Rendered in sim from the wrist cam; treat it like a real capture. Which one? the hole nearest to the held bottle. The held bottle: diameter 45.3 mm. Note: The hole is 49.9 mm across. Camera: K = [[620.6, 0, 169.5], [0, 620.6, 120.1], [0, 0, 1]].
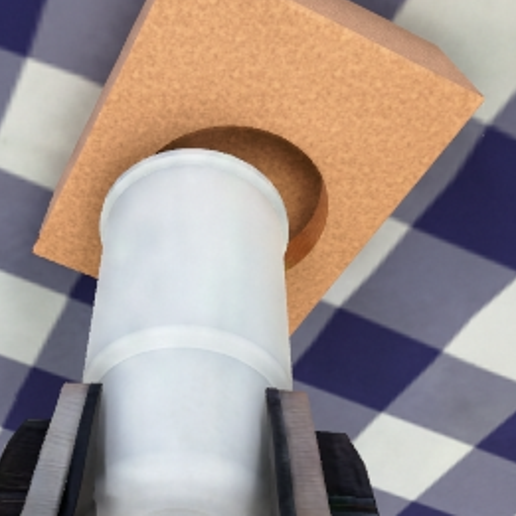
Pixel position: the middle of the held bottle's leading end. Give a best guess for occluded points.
(193, 226)
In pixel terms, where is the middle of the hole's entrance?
(228, 211)
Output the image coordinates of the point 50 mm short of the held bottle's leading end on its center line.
(186, 406)
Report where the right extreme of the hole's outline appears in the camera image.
(328, 210)
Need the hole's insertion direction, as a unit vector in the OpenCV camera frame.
[0.05, -0.47, 0.88]
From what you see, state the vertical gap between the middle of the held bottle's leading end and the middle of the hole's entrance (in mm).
7.3 mm
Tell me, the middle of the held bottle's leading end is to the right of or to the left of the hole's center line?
left
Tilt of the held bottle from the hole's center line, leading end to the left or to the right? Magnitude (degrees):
right, 1°
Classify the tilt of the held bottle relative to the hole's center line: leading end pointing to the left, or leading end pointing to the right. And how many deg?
right, 1°
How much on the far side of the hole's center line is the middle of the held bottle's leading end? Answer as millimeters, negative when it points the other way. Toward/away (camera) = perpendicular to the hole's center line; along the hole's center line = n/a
-1.0
